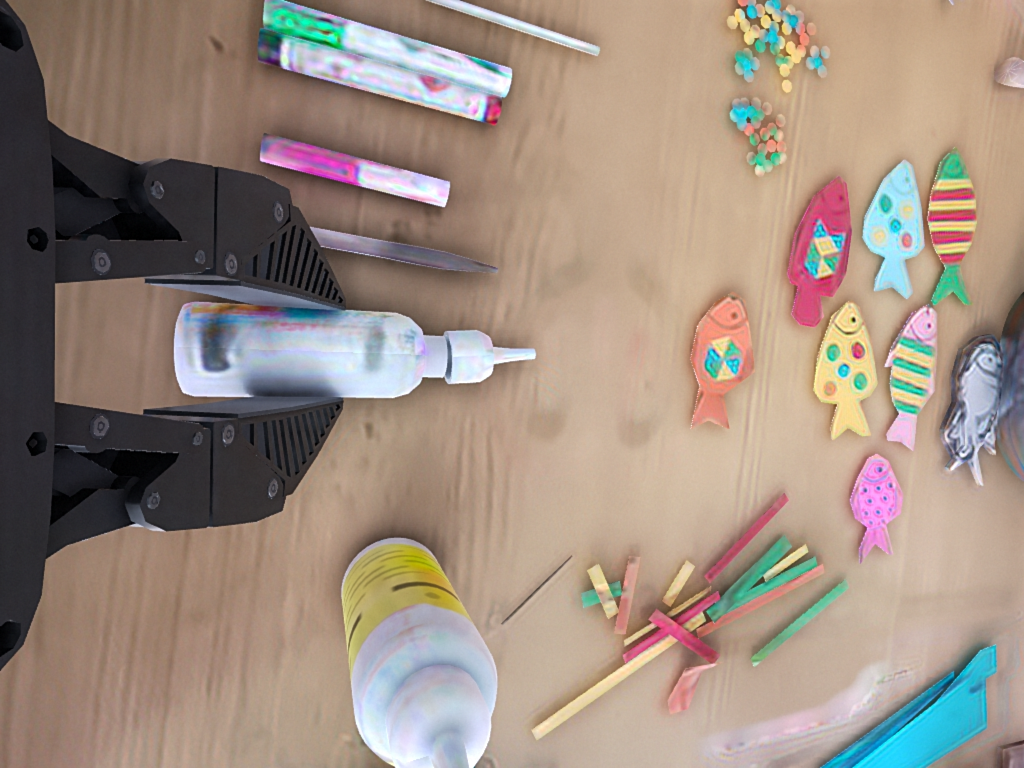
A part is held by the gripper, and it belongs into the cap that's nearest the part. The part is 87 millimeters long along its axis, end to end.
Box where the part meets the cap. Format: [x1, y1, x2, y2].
[280, 250, 500, 470]
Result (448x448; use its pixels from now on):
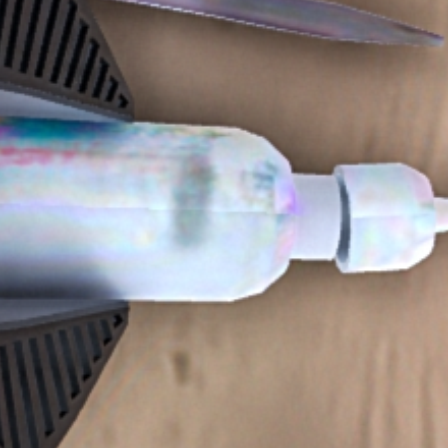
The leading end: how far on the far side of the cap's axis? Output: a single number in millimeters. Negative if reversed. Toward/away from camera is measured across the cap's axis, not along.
0
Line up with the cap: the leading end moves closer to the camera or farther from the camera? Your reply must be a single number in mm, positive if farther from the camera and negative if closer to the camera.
0
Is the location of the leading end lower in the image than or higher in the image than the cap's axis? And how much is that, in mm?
0 mm
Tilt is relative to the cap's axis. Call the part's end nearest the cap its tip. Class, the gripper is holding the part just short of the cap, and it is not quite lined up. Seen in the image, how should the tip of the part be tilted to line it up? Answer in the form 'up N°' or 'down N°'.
up 4.1°
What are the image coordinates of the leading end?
x=331, y=217
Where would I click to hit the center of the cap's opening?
x=340, y=218
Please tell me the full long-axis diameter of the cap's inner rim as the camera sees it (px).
91
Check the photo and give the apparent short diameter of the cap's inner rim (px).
19
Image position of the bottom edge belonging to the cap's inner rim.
x=342, y=264
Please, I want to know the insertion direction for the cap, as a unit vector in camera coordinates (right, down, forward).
[0.95, -0.06, 0.32]
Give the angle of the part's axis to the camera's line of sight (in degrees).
77.0
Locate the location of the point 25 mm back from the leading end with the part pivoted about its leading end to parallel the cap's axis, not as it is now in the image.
x=192, y=223
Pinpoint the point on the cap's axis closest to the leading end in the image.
x=331, y=219
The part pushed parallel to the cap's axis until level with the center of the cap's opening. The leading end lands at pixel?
x=340, y=217
